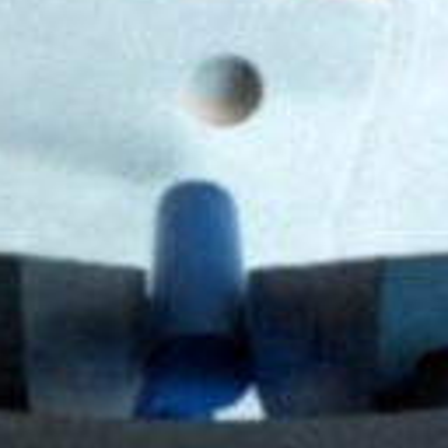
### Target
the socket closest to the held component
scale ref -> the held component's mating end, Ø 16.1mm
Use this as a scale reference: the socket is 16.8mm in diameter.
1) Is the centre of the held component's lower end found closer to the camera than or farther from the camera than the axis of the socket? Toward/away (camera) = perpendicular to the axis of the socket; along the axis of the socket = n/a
farther

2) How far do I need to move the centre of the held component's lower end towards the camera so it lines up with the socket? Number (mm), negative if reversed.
+16

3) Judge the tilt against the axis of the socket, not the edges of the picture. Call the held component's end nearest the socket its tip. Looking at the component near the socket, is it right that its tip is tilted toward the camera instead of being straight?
No

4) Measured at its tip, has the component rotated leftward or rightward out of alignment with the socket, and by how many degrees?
Rightward, 2°

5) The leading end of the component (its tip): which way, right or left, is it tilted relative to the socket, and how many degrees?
Right, 2°

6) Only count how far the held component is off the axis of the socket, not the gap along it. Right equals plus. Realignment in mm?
7 mm

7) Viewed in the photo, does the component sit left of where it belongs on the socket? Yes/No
Yes

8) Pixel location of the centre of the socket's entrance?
x=221, y=92

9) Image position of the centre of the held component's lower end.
x=197, y=215

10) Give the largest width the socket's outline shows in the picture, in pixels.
82

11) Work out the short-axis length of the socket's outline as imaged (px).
72

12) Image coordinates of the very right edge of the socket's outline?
x=263, y=87

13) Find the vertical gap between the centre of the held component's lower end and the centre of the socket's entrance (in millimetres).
19

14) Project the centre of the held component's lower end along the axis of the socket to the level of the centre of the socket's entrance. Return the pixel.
x=193, y=163

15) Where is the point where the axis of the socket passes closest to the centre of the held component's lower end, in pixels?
x=228, y=139
